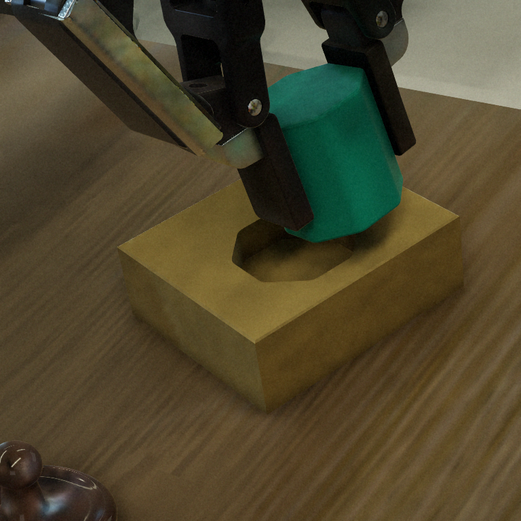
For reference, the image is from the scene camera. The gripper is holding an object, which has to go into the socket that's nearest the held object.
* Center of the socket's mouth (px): (294,243)
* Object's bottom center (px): (344,205)
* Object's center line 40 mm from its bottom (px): (302,94)
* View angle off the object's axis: 62 degrees
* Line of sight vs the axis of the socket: 54 degrees
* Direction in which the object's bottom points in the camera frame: [0.34, 0.81, 0.48]
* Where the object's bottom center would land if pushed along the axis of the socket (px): (348,232)
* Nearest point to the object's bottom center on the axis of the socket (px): (290,217)
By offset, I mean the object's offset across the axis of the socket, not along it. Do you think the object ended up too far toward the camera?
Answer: No
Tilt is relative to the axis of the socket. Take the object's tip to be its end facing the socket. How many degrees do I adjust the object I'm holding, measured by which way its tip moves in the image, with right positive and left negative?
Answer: -12°
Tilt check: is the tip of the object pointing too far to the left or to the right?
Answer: right
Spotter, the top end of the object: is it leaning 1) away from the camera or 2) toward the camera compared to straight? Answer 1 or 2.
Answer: 1
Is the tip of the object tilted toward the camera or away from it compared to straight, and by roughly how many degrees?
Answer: Toward the camera, 6°
